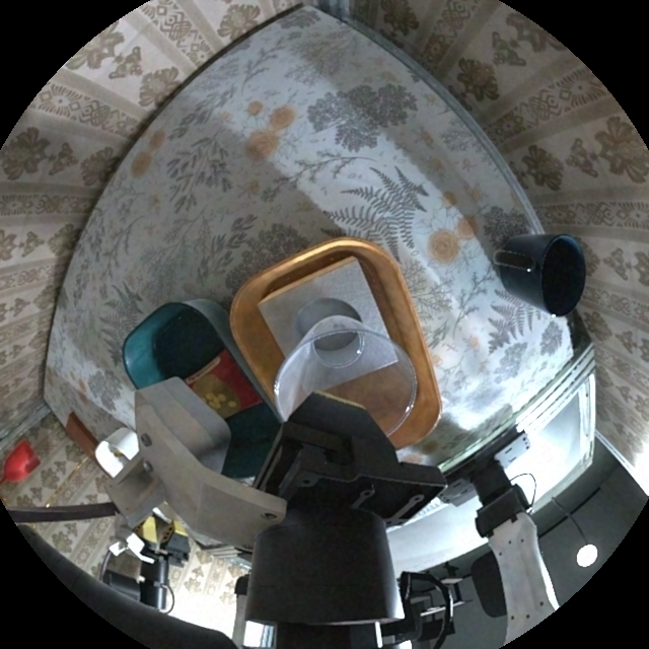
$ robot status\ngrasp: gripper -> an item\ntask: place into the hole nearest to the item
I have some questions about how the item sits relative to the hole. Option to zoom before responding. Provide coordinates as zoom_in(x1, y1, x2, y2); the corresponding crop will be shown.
zoom_in(250, 250, 410, 410)
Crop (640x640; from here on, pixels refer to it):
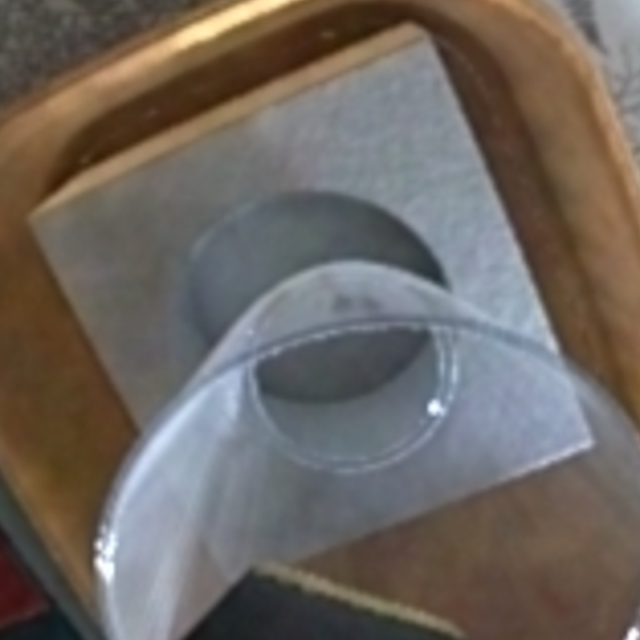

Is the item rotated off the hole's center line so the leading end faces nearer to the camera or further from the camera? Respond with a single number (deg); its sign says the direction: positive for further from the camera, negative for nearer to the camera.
3

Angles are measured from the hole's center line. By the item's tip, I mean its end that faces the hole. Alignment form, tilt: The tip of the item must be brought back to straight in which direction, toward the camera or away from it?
The tip must be brought back 3° toward the camera.

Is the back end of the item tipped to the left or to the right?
right

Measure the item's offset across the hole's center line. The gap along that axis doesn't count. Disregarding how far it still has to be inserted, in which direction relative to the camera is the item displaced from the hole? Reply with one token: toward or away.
away

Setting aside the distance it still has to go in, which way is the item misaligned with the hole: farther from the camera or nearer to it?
Farther

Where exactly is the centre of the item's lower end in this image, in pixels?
(348, 370)

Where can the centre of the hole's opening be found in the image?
(311, 333)

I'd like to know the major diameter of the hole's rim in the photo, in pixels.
291 px

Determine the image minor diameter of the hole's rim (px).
272 px

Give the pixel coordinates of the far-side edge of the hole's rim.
(308, 463)

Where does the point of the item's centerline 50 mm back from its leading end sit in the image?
(364, 461)

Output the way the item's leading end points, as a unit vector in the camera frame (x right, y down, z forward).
[-0.01, -0.26, 0.97]

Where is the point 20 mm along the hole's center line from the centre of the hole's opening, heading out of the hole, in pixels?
(309, 366)

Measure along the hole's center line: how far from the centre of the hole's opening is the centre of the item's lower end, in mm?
Unclear at this size: roughly 0 to 23 mm. A closer look would settle it.

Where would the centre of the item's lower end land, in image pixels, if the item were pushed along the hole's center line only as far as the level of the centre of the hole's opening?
(347, 362)
